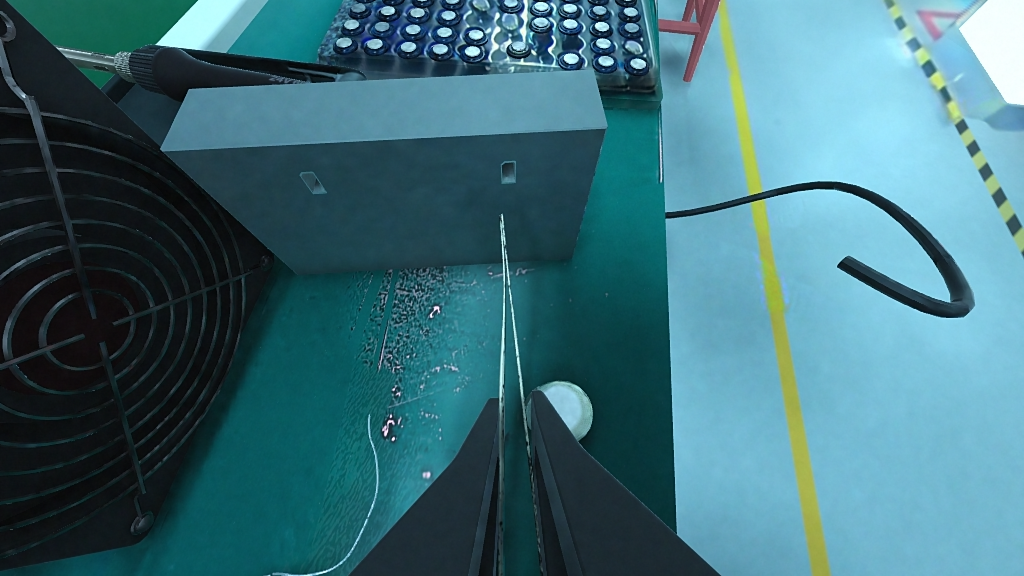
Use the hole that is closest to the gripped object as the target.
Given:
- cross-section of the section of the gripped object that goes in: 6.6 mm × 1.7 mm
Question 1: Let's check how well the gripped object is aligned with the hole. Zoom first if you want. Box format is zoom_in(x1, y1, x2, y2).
zoom_in(420, 140, 620, 340)
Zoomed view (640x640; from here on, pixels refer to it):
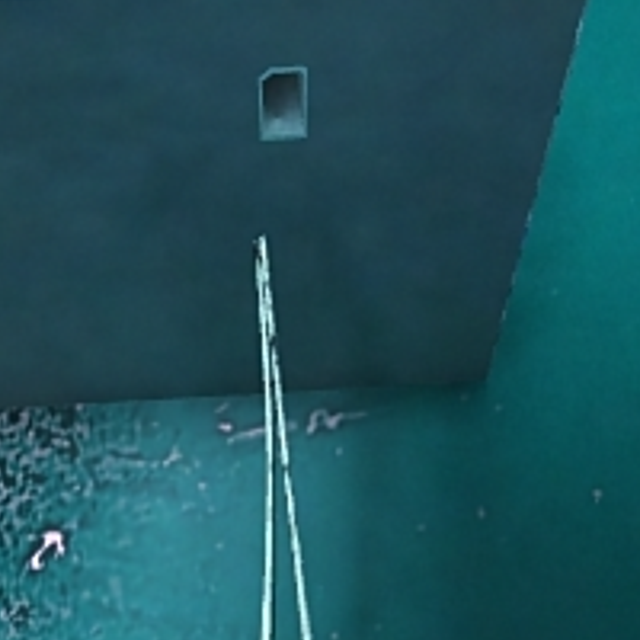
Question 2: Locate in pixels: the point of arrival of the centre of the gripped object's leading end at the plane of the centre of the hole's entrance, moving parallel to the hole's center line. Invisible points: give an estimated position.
(251, 104)
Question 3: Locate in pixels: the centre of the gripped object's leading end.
(260, 247)
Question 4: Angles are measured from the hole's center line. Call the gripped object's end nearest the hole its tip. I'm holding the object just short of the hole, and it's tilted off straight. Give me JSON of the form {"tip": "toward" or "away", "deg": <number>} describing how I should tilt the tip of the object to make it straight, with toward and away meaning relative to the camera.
{"tip": "away", "deg": 16}
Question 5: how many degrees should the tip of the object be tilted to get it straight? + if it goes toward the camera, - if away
-16°
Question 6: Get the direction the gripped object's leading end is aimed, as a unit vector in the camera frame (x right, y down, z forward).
[-0.06, -0.98, 0.17]
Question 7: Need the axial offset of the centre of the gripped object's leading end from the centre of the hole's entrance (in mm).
19.1
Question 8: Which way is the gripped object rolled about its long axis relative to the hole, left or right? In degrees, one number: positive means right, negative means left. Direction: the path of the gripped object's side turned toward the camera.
-2
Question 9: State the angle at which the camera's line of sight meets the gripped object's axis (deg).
69
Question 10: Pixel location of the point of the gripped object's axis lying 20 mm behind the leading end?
(271, 440)
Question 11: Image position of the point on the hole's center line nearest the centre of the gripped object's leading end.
(294, 247)
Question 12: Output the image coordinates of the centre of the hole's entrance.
(283, 104)
